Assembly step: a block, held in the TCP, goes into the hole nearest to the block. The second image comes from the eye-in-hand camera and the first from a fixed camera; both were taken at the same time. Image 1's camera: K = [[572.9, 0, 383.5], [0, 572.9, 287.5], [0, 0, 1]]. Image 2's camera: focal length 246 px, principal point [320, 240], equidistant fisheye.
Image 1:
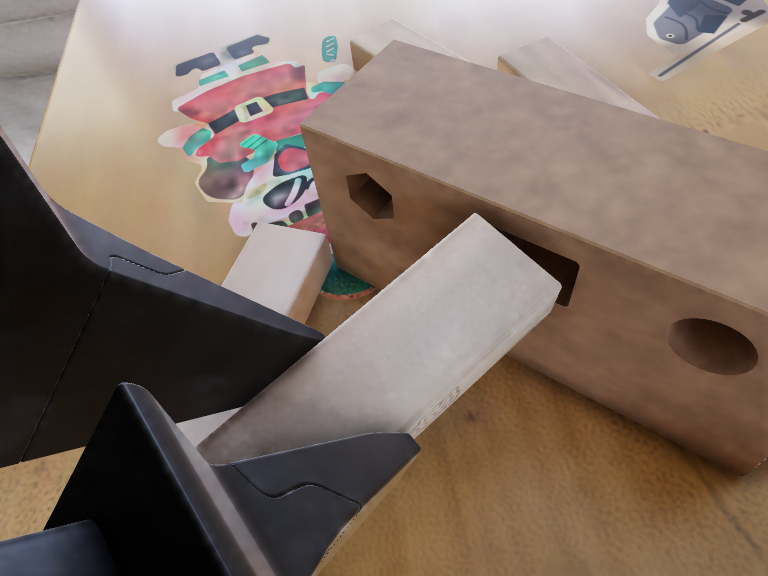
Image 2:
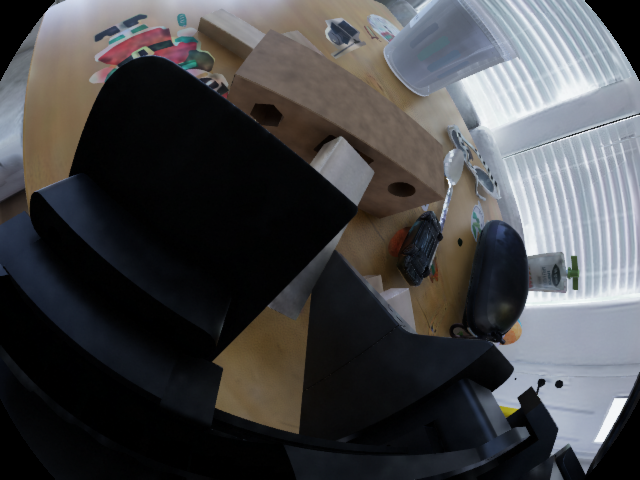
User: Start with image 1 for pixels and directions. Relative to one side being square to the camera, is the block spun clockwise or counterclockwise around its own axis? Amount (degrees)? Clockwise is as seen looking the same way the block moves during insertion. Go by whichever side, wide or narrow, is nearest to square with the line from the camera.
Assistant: 16 degrees counterclockwise
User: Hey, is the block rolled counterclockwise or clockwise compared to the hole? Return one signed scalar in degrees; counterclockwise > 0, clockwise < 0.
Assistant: -8
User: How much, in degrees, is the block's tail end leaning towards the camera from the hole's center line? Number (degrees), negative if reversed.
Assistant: -10
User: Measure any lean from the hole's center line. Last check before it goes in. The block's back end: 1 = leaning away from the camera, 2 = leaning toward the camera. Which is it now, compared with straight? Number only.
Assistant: 1
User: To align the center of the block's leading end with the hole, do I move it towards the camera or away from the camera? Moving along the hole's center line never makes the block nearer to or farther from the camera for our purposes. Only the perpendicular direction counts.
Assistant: Away
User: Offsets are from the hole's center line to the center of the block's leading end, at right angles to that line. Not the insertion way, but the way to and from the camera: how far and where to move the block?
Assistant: 5 mm farther from the camera
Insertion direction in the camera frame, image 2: [0.21, -0.94, 0.28]
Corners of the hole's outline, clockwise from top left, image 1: [467, 215], [580, 263], [567, 308], [466, 261]
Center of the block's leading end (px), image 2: [349, 158]
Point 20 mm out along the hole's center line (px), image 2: [336, 188]
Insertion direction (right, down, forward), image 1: [0.57, -0.69, 0.44]
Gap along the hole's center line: 4 mm
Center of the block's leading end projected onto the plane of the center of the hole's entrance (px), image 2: [350, 151]
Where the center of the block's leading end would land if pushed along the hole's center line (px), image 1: [522, 249]
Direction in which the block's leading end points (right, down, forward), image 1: [0.75, -0.63, 0.23]
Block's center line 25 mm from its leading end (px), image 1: [429, 336]
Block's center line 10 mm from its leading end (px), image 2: [340, 173]
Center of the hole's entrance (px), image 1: [518, 262]
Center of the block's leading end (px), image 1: [513, 262]
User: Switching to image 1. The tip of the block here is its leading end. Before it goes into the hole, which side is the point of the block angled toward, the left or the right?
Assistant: It's angled toward the right.
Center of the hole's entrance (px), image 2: [343, 154]
